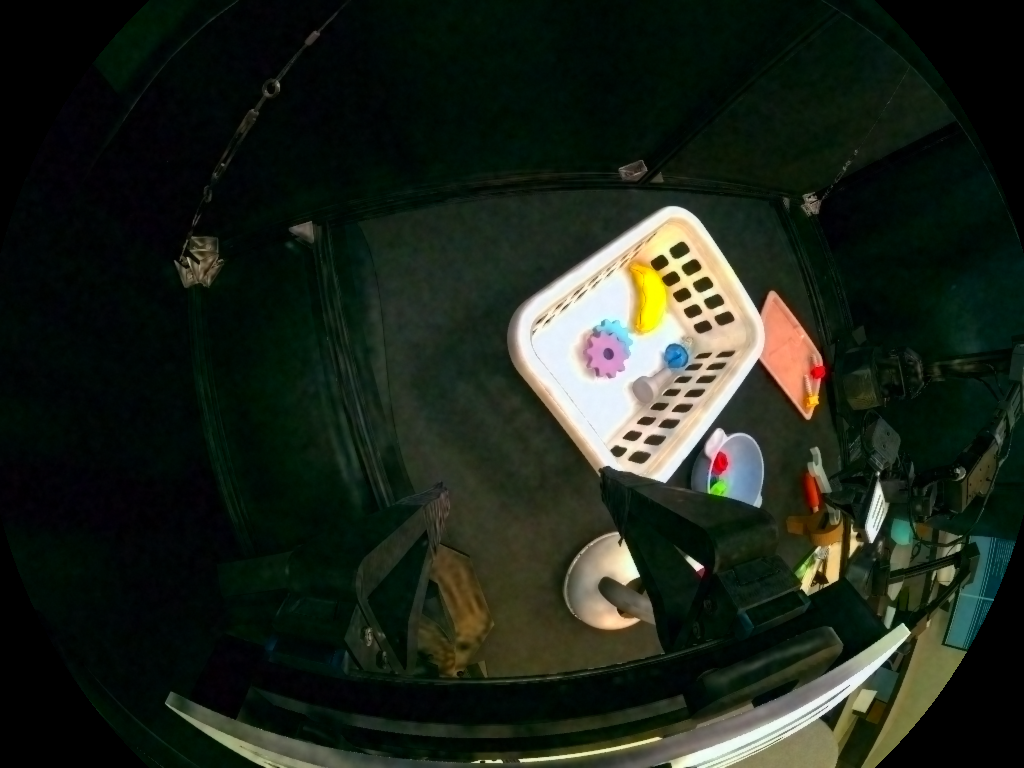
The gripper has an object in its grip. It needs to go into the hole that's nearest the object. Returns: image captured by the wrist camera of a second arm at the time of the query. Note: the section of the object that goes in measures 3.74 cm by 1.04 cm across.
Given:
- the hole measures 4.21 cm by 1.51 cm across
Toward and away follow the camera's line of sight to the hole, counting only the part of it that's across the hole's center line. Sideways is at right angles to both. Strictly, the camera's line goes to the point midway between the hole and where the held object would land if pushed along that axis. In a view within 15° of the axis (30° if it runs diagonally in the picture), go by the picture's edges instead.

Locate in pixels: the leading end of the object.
(836,519)
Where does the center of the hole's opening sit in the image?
(824,520)
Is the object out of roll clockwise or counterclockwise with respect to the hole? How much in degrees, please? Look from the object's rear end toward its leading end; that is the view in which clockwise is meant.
Counterclockwise, 6 degrees
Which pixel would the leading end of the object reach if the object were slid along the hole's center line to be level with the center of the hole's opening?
(837,522)
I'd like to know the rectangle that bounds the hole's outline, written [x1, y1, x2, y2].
[816, 512, 831, 529]
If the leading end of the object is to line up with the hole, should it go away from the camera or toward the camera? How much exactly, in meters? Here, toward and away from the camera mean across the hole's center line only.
Hard to tell from this view: probably between 0.0070 m away and 0.0190 m away. A closer look or another angle would help.
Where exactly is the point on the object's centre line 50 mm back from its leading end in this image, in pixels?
(830,502)
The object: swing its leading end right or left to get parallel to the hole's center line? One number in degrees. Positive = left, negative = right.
10
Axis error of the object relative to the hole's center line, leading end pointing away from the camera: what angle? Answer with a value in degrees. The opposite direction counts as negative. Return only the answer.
13
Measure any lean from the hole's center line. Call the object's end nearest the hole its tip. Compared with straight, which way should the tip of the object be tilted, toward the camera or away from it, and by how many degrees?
Toward the camera, 13°
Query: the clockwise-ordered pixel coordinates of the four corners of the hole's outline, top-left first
(824,512), (831,512), (824,529), (816,528)
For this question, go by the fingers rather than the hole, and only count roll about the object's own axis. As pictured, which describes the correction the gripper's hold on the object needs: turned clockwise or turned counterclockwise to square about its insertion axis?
It needs to be turned clockwise.
